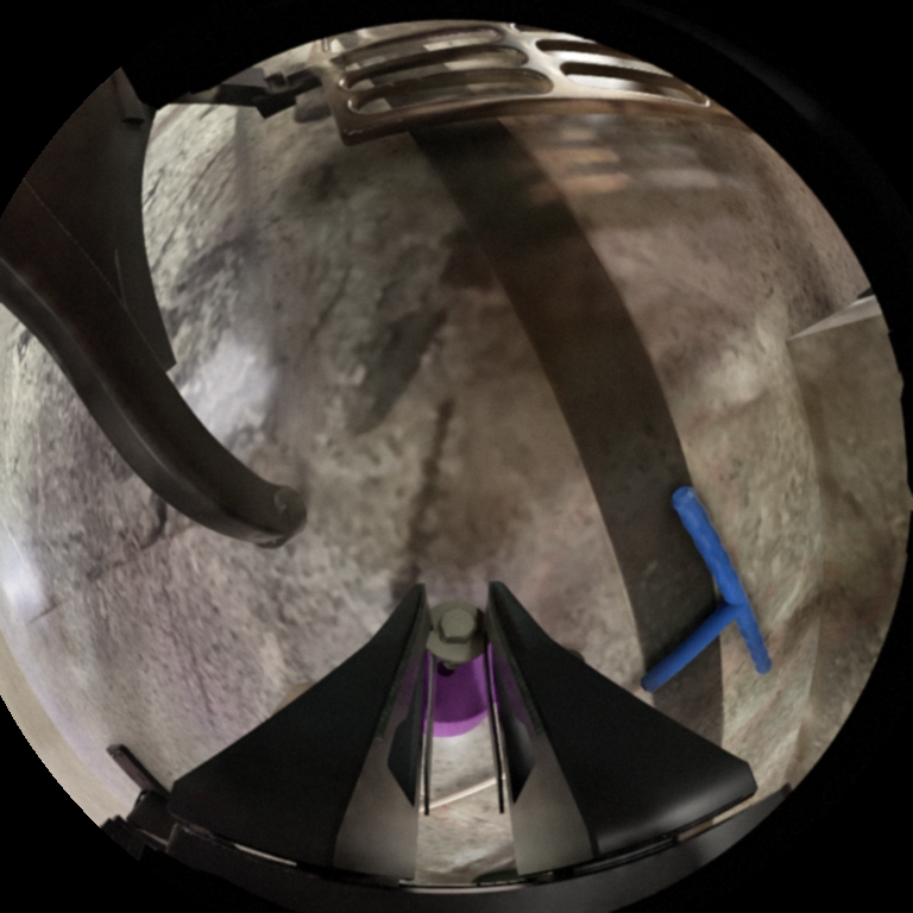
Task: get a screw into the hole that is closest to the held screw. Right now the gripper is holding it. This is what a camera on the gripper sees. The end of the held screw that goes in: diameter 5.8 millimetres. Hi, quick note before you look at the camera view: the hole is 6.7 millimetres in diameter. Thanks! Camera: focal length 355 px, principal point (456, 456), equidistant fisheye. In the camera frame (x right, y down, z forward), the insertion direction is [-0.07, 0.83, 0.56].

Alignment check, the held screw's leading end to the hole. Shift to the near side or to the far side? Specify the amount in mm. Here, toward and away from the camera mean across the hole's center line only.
Far side, 2 mm

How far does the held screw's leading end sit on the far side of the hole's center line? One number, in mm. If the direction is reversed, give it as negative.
-2
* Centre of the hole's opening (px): (445, 668)
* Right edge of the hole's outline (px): (455, 669)
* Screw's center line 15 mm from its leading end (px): (454, 642)
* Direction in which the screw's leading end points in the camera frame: [-0.07, 0.84, 0.54]
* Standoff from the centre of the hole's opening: 10 mm
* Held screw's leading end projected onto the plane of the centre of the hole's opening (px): (449, 673)
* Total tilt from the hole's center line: 1°
